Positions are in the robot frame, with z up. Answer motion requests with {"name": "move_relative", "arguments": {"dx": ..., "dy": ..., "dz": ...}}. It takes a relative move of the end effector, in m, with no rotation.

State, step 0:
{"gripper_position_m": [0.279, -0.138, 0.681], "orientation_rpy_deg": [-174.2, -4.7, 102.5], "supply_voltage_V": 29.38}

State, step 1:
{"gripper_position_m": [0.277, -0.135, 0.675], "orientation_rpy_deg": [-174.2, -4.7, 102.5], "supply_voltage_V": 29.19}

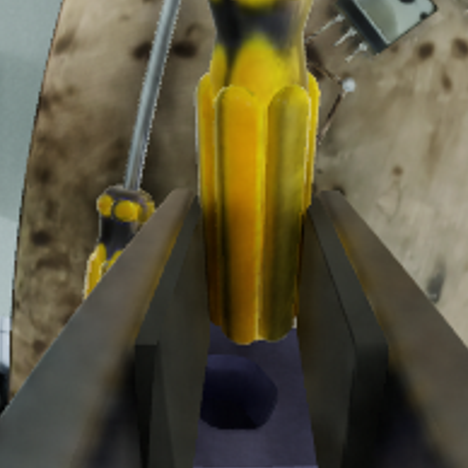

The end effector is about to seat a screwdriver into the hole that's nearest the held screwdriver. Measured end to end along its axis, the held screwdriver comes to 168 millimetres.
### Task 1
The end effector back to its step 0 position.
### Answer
{"name": "move_relative", "arguments": {"dx": 0.002, "dy": -0.003, "dz": 0.006}}
